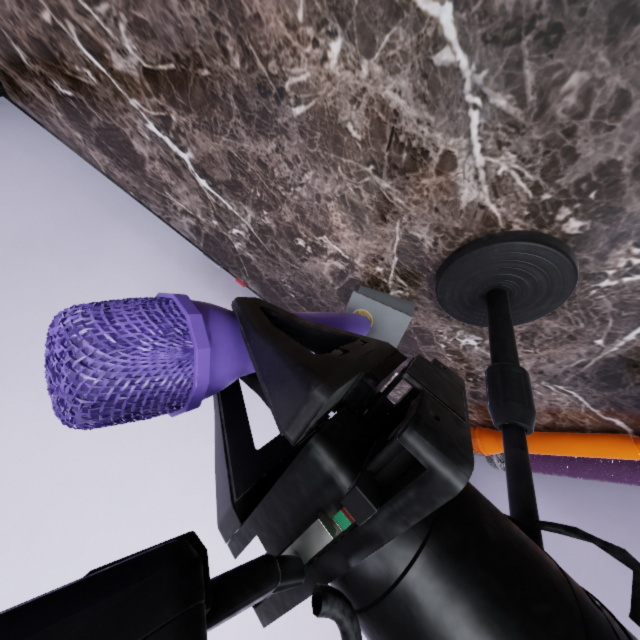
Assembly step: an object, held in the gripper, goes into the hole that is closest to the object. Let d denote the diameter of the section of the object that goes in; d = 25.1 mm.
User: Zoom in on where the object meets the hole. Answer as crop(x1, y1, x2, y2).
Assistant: crop(320, 280, 420, 380)
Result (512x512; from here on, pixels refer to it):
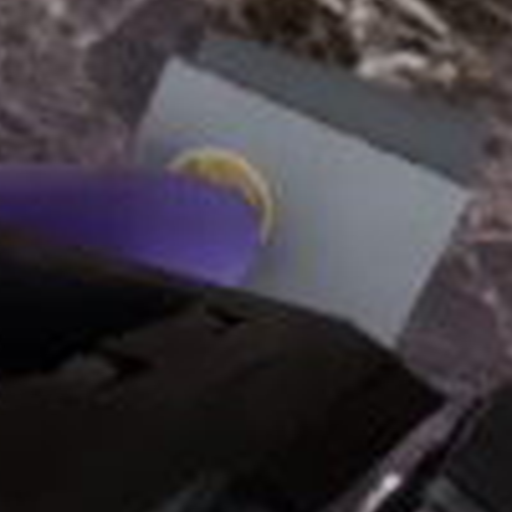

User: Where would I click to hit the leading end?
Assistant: (211, 231)

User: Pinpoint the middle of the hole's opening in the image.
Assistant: (209, 209)

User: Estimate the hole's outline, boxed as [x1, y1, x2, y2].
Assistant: [155, 155, 264, 264]

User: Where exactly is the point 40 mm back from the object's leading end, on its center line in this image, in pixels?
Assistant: (135, 242)

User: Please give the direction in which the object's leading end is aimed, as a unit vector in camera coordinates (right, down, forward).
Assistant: [0.55, -0.04, 0.83]

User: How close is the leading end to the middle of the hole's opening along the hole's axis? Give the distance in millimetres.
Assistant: Unclear from nearly end-on: about 0 to 15 mm. A look from the side would help.

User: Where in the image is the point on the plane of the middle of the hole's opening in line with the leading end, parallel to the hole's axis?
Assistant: (217, 228)

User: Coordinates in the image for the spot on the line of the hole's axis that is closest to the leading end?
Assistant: (203, 212)

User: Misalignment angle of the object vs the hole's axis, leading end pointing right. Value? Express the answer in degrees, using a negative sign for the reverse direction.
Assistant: +12.0

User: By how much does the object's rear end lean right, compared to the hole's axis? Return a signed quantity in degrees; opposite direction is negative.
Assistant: -12.0

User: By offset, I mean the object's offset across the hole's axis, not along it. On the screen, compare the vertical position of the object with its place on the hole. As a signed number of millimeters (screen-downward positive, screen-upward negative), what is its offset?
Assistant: +4.4 mm

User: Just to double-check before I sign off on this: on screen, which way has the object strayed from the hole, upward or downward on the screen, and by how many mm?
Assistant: Downward, 4.4 mm

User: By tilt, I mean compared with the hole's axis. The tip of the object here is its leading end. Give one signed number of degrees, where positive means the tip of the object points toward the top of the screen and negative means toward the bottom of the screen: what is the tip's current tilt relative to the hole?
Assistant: -2.3

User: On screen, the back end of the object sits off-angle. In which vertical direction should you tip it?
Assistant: Down
